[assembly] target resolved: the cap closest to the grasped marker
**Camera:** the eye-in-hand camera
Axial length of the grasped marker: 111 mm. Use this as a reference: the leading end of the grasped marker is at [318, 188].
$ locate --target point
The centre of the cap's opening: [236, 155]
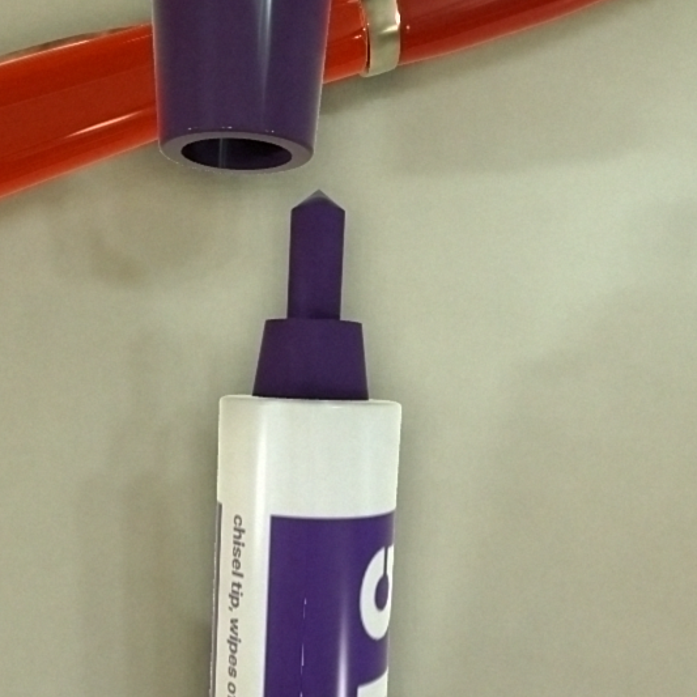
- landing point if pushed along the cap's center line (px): [321, 132]
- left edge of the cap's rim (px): [180, 153]

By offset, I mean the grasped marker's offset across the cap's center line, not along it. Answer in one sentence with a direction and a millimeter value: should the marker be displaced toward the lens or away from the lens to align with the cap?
It should be displaced 8 mm away from the lens.

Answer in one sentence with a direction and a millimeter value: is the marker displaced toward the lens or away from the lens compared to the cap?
It is displaced 8 mm toward the lens.
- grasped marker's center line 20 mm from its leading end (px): [309, 408]
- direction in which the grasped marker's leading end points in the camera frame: [0.04, -0.99, -0.11]

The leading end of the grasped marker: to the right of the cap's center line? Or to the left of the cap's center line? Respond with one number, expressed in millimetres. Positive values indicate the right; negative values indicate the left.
8

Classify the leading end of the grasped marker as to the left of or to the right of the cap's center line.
right
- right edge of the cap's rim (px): [292, 157]
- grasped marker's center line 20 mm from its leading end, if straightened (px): [309, 408]
